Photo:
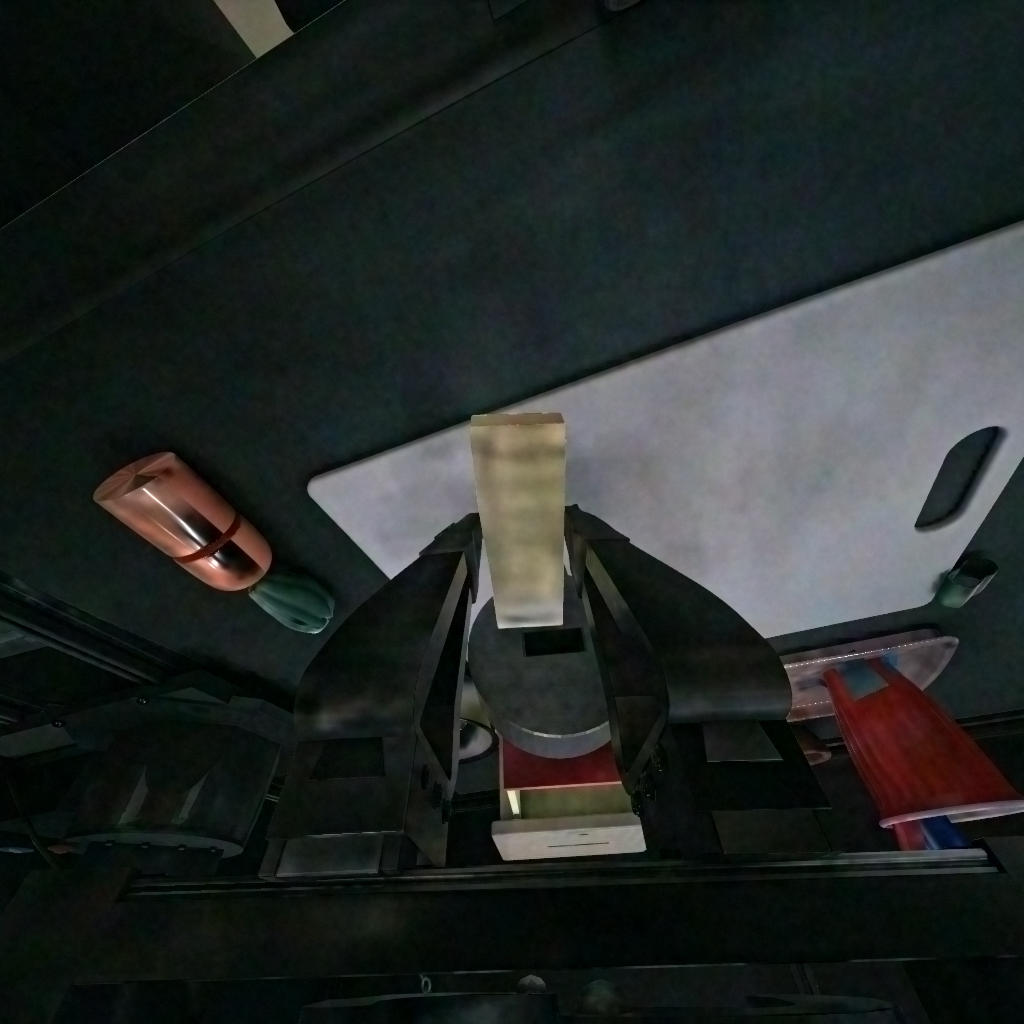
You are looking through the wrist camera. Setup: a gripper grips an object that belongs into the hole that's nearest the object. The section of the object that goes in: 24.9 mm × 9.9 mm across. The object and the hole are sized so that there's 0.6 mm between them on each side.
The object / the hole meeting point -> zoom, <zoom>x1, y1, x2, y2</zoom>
<zoom>330, 350, 690, 710</zoom>
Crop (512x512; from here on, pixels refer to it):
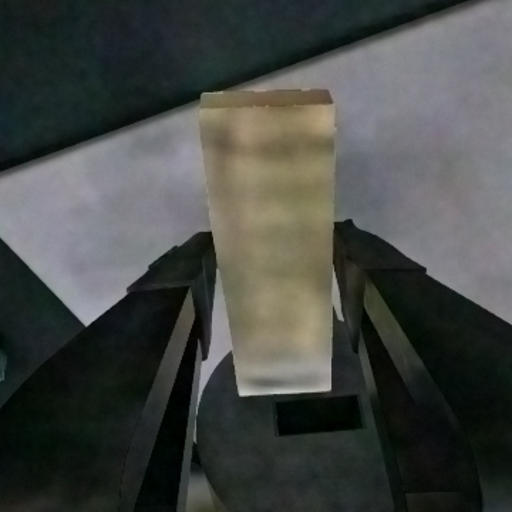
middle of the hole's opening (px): [318, 414]
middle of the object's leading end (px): [284, 380]
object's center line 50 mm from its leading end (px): [274, 221]
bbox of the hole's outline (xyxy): [275, 395, 363, 435]
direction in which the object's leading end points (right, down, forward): [0.07, 0.86, 0.51]
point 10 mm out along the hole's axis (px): [318, 397]
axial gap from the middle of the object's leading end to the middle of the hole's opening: 28 mm
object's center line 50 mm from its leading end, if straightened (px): [274, 249]
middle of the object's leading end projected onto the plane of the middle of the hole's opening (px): [287, 431]
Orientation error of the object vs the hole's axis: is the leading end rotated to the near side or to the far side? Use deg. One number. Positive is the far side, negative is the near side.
-11
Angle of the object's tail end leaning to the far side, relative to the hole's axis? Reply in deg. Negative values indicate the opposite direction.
+11
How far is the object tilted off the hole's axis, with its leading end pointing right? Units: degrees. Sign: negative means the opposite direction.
0
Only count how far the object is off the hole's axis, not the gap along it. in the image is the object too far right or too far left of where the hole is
too far left
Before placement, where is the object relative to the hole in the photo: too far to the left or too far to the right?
It's too far to the left.
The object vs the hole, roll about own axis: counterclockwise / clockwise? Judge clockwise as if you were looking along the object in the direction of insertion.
clockwise
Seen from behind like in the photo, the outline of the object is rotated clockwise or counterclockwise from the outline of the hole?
clockwise
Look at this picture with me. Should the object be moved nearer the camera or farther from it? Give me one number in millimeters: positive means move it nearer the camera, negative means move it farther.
-6 mm
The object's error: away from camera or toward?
Toward the camera.
